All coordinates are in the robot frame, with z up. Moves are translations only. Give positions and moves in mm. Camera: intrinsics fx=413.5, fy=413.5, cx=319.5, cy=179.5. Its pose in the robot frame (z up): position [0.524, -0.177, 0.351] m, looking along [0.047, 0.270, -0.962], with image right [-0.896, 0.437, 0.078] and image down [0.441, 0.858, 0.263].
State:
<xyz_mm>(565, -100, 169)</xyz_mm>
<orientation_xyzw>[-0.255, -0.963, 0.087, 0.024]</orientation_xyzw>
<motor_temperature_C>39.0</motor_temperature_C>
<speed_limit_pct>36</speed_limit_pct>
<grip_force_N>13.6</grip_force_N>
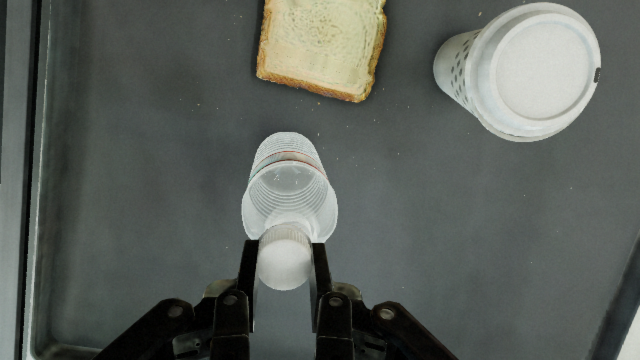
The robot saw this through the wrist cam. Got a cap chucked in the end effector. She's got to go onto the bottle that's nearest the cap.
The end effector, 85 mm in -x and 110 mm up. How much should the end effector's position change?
(-85, 0, 110)
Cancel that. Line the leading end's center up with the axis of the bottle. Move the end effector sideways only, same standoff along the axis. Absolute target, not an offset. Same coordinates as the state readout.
(563, -97, 169)
